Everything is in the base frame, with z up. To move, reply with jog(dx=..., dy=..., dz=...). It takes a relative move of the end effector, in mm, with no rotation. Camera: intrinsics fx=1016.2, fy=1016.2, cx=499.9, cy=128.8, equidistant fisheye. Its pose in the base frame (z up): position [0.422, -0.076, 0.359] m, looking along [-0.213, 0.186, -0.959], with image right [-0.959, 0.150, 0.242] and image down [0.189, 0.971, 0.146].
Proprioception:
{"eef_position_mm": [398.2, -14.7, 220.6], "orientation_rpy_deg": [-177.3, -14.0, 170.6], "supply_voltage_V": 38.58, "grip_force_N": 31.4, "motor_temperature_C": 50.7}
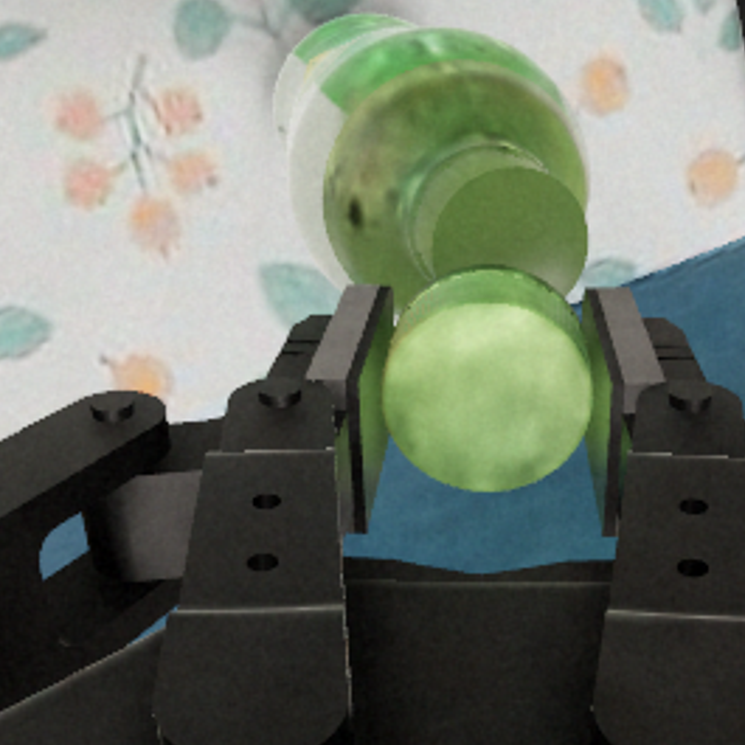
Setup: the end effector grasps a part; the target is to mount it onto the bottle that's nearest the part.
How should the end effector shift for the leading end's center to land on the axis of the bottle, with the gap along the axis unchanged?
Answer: jog(dx=-7.2, dy=-15.4, dz=0.0)
